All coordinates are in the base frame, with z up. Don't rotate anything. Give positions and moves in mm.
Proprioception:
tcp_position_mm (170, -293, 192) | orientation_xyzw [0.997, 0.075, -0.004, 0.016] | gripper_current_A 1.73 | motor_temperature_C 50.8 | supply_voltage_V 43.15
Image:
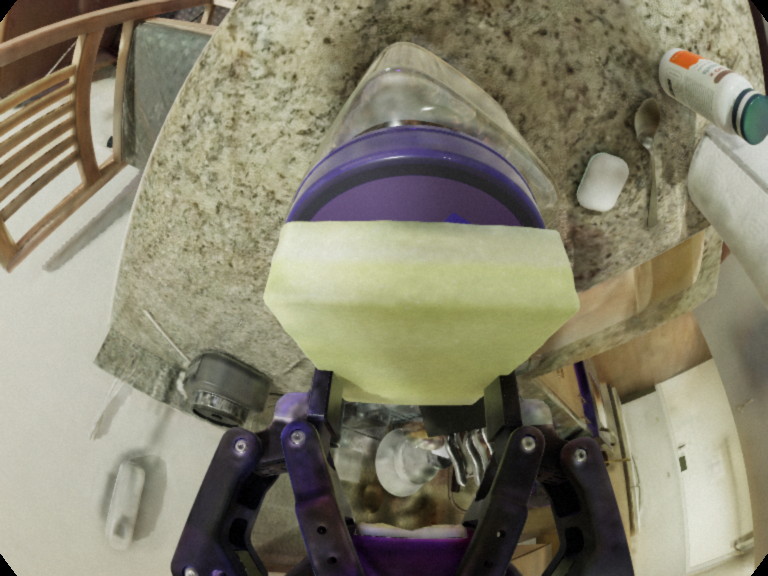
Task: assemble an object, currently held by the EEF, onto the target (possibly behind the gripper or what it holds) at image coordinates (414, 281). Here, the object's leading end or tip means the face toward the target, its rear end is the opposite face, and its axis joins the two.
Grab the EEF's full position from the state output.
(170, -293, 192)
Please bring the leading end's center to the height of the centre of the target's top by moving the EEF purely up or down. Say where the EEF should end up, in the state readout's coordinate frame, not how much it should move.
(170, -293, 172)
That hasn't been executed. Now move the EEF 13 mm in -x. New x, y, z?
(157, -293, 192)
